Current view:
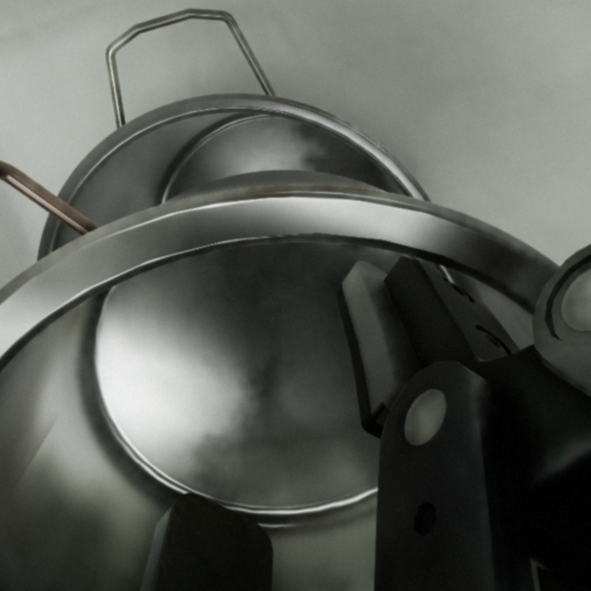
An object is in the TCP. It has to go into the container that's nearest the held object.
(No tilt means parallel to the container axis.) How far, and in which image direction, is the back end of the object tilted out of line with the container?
10° to the right
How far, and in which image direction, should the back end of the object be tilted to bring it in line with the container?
10° to the left
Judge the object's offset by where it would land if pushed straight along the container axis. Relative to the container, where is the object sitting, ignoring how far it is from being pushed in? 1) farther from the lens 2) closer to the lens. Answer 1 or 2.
1
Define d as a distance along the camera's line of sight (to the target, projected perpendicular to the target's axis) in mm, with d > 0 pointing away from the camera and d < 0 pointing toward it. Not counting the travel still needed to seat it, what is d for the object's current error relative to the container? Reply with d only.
3
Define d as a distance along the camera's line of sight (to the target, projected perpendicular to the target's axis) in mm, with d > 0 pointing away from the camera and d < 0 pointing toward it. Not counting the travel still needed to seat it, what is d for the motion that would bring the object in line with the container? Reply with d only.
-3
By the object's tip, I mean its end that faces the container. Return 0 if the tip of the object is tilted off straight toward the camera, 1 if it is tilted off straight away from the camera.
0
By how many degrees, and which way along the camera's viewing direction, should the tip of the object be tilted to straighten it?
3° away from the camera
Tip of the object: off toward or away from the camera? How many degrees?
Toward, 3°
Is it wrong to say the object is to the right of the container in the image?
No
